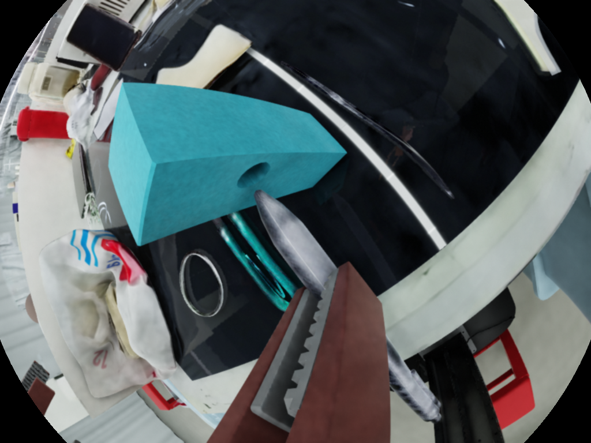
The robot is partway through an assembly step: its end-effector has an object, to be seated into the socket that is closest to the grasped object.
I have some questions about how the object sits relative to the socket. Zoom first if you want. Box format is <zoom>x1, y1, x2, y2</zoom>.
<zoom>210, 140, 390, 320</zoom>
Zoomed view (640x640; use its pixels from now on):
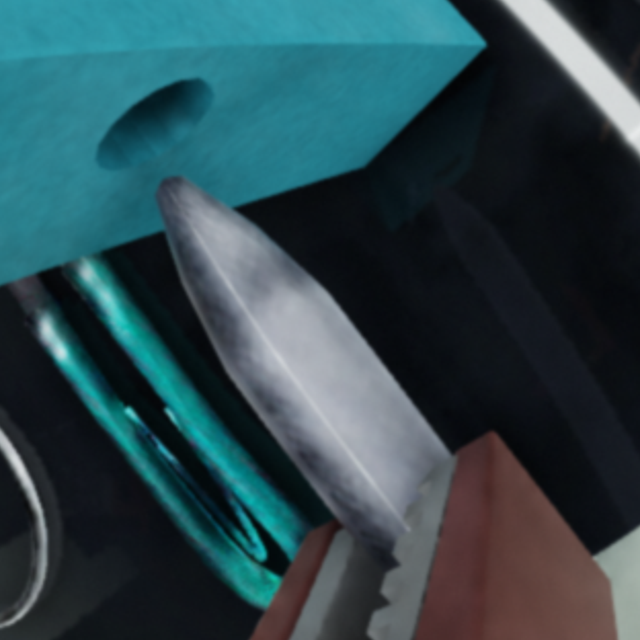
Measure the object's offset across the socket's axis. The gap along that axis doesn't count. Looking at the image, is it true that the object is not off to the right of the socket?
Yes
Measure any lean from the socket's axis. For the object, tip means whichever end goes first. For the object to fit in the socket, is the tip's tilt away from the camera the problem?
No
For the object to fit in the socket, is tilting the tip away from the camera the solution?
Yes
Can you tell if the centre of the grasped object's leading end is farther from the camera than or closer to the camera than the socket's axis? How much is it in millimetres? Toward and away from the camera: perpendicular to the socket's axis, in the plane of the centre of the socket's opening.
Farther, 5.6 mm
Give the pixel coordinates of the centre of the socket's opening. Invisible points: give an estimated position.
[156, 125]
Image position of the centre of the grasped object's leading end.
[162, 177]
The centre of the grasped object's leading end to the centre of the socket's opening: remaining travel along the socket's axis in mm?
1.7 mm
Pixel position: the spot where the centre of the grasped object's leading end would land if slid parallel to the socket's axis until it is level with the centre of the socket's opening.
[150, 162]
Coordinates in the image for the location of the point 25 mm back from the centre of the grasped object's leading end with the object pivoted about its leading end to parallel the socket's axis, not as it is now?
[345, 417]
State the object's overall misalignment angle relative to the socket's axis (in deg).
7°
